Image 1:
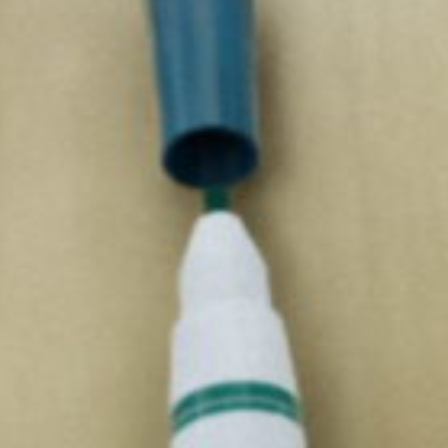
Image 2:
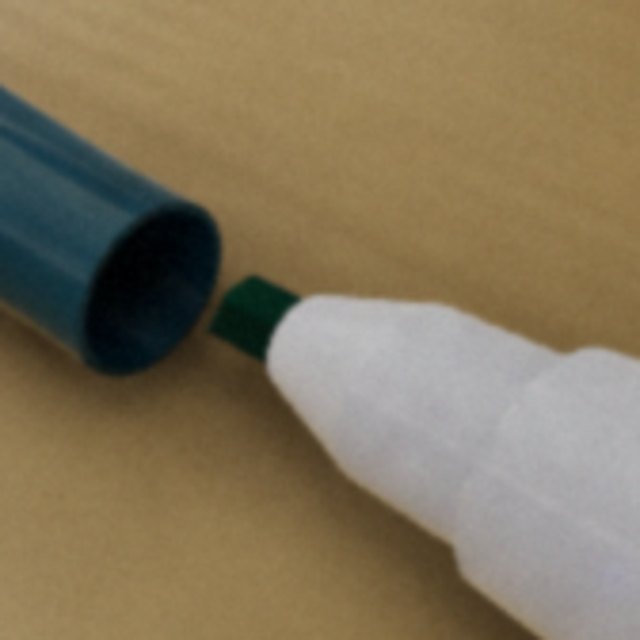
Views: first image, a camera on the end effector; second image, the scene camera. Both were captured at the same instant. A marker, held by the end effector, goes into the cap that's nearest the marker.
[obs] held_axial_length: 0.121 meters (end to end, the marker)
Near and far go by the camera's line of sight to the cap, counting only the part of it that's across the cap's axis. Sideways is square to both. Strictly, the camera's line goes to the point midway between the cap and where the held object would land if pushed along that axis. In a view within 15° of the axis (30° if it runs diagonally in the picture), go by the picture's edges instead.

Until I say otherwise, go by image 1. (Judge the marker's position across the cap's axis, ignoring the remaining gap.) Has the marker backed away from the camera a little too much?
No

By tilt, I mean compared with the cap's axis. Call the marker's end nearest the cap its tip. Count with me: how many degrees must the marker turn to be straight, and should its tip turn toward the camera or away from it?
3 degrees, toward the camera.
